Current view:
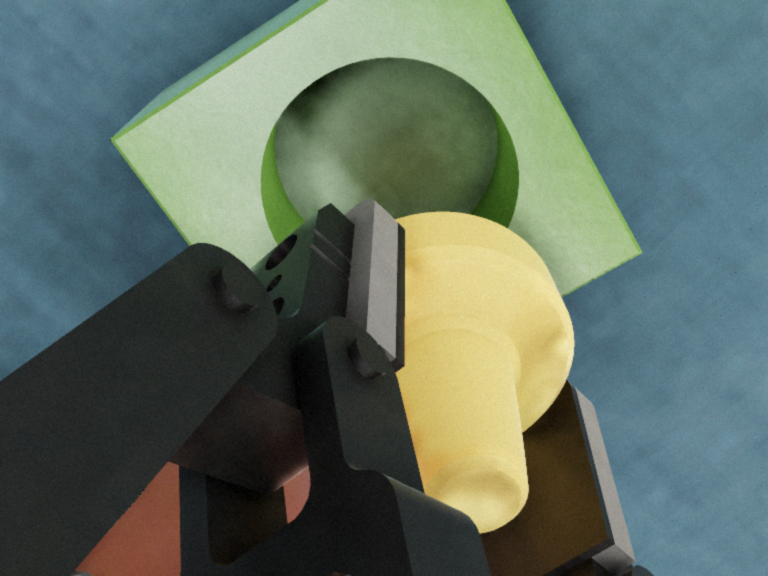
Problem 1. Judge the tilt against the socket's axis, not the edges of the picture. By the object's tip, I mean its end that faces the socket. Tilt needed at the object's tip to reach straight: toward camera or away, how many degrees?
Away, 9°
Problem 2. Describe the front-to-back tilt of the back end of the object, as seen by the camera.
Leaning away from the camera
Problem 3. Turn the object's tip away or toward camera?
away
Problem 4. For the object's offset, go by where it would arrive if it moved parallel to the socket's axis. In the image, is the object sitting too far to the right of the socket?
Yes
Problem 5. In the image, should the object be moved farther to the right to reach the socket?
No
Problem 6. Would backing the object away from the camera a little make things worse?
Yes
